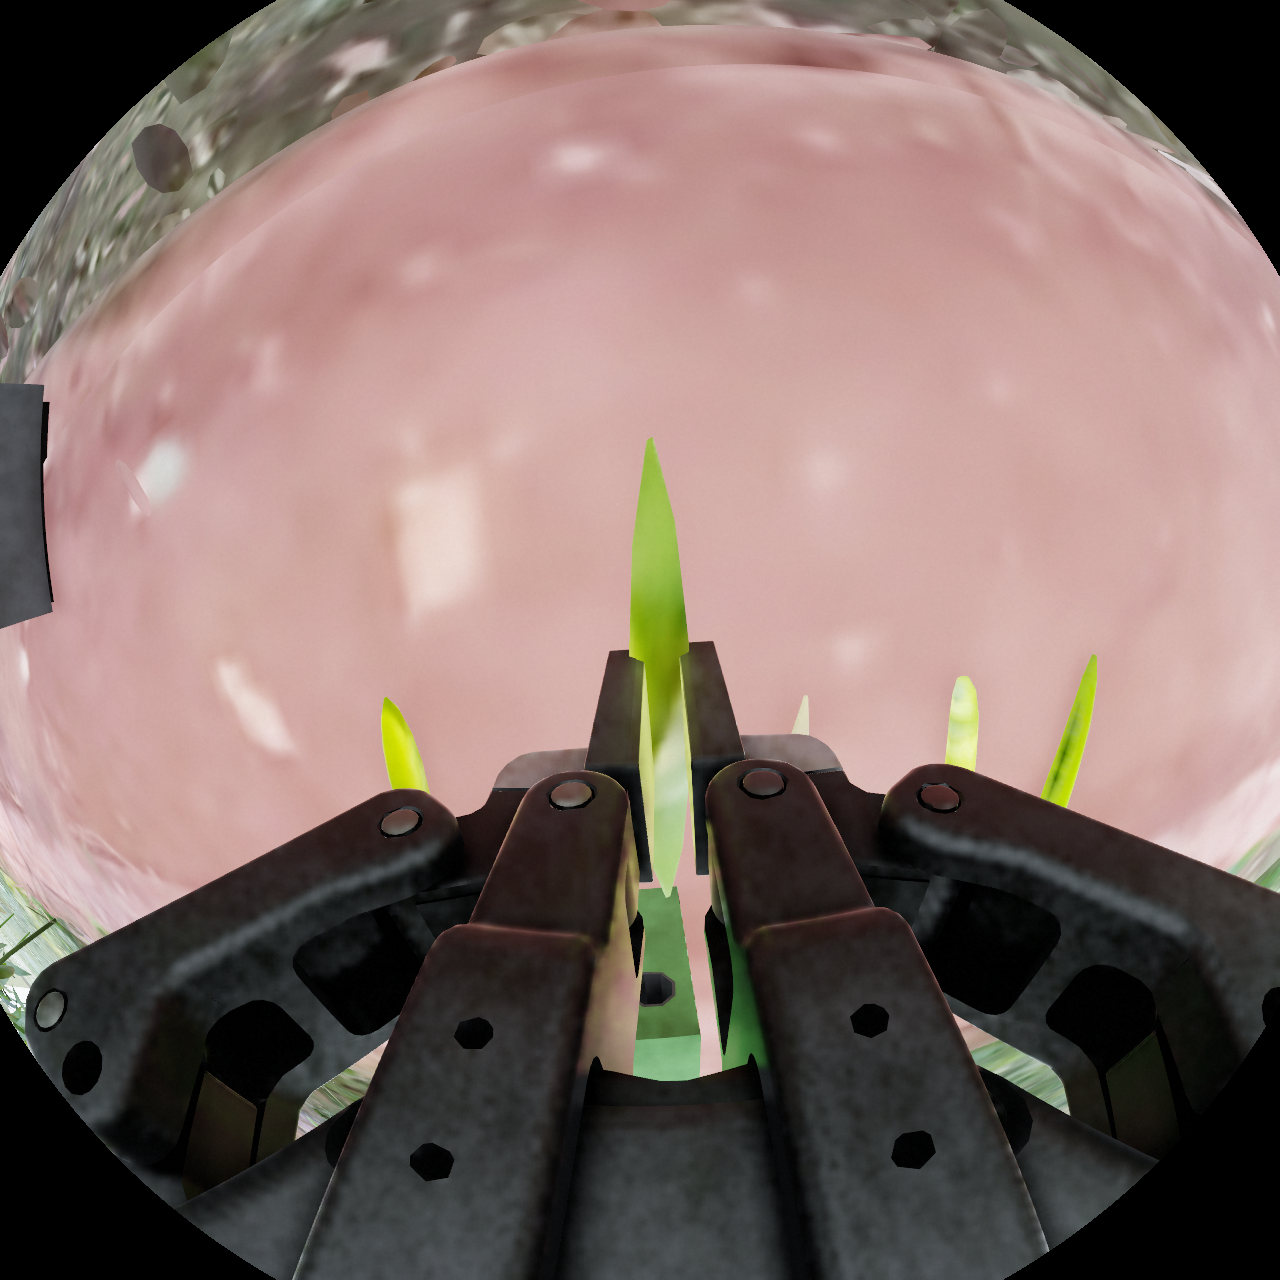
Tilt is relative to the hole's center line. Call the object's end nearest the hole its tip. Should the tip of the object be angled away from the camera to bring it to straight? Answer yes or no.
no

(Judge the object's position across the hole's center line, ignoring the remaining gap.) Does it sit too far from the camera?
Yes.

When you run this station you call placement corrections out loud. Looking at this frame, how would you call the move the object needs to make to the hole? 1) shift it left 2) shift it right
1

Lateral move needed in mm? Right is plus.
-5.6 mm
